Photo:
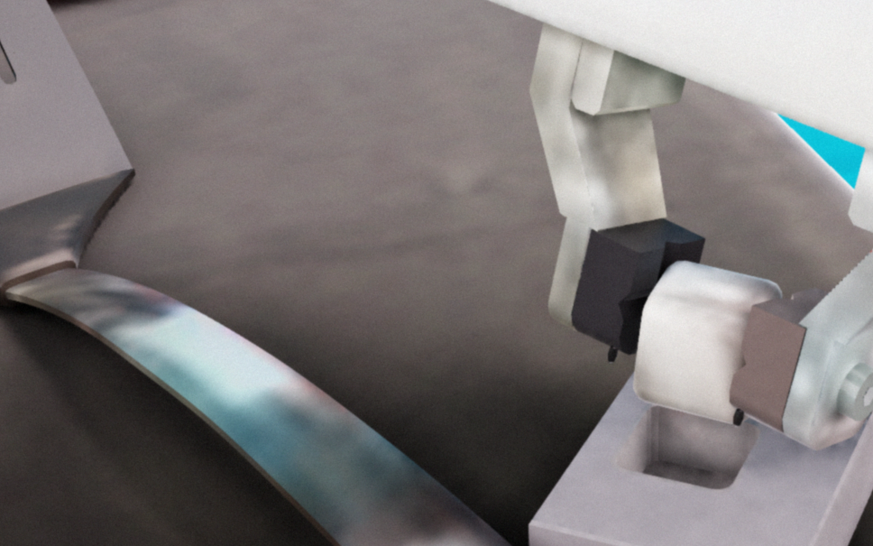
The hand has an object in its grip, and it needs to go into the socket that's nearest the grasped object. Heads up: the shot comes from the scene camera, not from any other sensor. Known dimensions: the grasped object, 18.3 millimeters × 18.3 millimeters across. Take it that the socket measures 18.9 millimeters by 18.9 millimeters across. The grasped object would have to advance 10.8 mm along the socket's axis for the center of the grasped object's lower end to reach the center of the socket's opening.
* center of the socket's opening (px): (688, 445)
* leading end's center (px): (700, 393)
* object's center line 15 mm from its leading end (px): (713, 307)
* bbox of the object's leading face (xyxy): [629, 355, 768, 433]
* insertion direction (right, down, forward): [0.02, 0.87, 0.50]
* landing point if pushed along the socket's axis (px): (698, 451)

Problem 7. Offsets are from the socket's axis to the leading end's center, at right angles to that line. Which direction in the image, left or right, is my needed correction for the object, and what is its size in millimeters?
Left, 2 mm

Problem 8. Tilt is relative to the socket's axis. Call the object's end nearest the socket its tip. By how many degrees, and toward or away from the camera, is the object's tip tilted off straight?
3 degrees, toward the camera.

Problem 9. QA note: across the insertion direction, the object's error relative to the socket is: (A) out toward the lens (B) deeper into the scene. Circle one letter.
A

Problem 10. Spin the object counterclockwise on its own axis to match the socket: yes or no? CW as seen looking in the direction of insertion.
no

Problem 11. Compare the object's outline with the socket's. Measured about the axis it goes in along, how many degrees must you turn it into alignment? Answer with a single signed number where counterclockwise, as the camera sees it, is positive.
-4 degrees

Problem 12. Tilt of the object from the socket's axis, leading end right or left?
left

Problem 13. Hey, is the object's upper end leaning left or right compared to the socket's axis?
right

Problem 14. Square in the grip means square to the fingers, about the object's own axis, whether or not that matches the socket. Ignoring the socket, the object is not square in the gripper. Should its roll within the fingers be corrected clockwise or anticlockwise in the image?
Clockwise

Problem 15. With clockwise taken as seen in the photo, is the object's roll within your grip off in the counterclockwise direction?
Yes
